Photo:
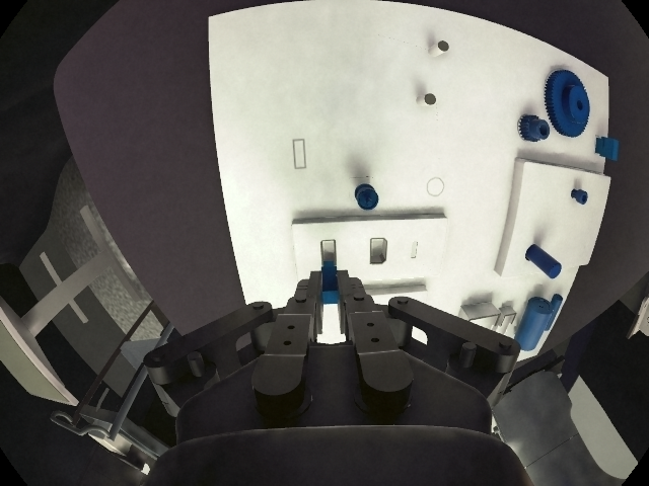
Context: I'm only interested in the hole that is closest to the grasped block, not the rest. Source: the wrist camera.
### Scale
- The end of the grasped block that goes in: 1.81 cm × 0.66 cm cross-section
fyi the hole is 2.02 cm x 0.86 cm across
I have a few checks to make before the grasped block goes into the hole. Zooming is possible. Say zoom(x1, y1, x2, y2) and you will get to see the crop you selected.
zoom(280, 220, 390, 330)
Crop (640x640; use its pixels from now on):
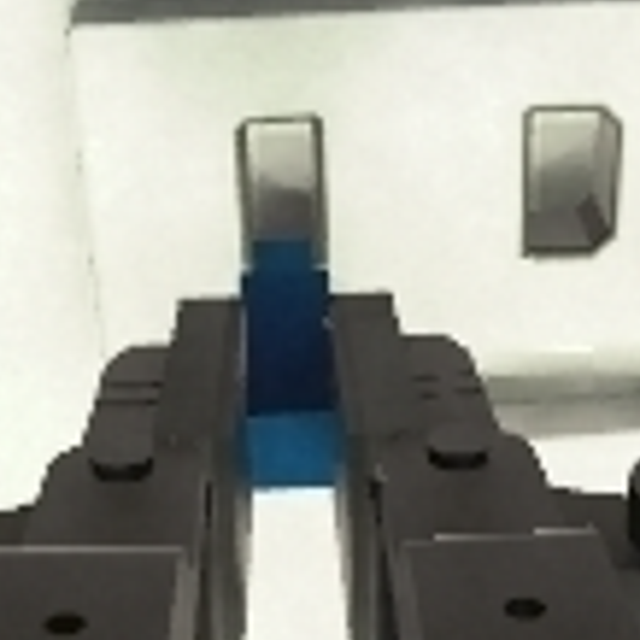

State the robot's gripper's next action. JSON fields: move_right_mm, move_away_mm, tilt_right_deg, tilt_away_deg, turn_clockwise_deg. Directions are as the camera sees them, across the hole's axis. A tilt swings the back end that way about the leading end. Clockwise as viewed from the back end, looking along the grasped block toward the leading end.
{"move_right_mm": 0.0, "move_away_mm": 0.0, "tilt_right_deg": 0, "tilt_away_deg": -2, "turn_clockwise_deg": 2}

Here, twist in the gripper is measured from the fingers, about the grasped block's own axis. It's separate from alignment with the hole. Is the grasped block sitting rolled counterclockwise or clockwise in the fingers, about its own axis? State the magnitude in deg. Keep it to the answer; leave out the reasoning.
3° counterclockwise
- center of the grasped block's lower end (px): (288, 306)
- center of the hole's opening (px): (283, 196)
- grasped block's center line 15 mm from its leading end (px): (293, 386)
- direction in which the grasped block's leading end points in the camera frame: [-0.01, -0.45, 0.89]
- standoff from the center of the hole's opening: 26.6 mm
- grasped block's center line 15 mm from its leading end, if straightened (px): (292, 382)
